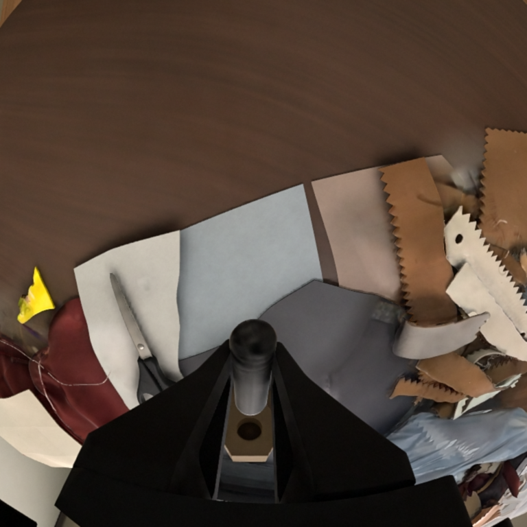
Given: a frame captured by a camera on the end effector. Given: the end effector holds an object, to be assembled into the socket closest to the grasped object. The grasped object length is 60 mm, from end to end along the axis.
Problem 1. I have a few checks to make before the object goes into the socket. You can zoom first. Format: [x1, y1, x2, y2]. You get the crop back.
[180, 310, 360, 490]
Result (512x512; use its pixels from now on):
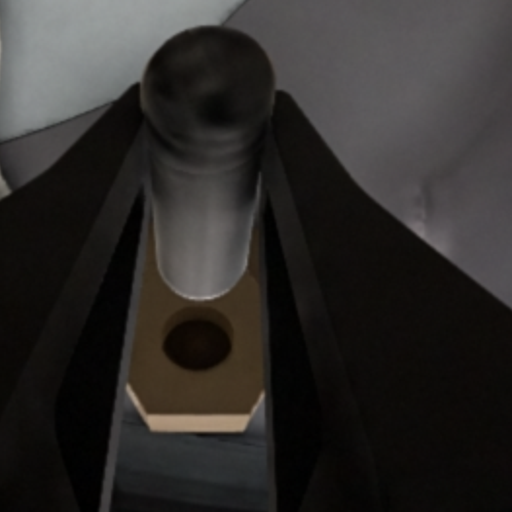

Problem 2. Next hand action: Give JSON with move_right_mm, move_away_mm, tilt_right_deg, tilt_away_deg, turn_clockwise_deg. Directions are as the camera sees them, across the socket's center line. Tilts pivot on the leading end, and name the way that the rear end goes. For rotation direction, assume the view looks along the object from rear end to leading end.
{"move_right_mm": 0.2, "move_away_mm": 4.7, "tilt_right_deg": 1, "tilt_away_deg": -4, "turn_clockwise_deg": 0}
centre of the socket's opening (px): [197, 337]
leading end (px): [200, 268]
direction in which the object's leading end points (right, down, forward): [-0.05, 0.81, 0.58]
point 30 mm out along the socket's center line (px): [199, 302]
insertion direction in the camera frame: [-0.06, 0.78, 0.63]
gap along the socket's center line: 64.4 mm
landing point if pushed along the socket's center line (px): [195, 354]
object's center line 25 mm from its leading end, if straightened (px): [203, 212]
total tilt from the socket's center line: 4°
